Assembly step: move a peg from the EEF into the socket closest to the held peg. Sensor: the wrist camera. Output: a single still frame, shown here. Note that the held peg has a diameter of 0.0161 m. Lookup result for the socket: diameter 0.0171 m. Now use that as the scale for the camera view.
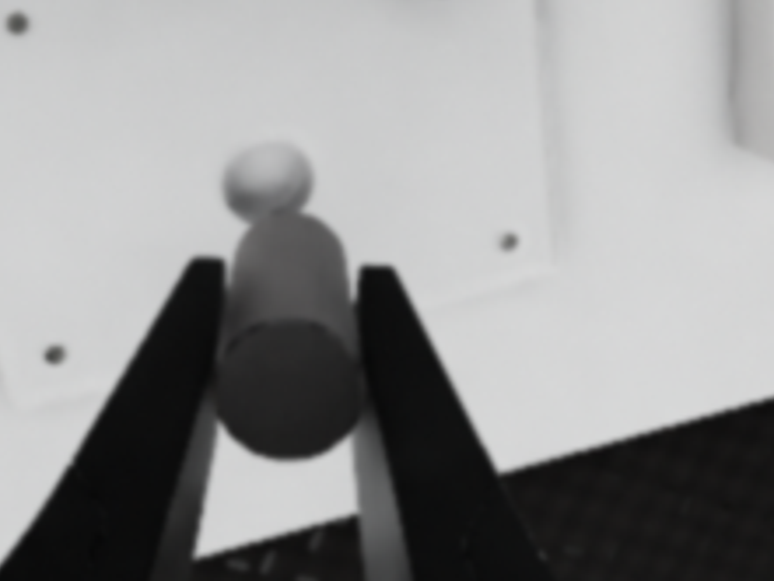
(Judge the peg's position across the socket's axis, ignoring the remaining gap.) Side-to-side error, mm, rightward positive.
-9.7 mm

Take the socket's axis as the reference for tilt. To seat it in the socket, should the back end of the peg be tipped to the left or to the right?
right

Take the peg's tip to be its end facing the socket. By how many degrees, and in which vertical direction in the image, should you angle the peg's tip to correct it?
5.3° up

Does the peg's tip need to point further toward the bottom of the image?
No

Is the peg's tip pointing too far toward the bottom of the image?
Yes

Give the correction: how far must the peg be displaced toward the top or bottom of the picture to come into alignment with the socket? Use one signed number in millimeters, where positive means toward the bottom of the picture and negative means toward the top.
+4.6 mm

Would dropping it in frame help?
Yes

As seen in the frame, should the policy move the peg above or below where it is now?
Below
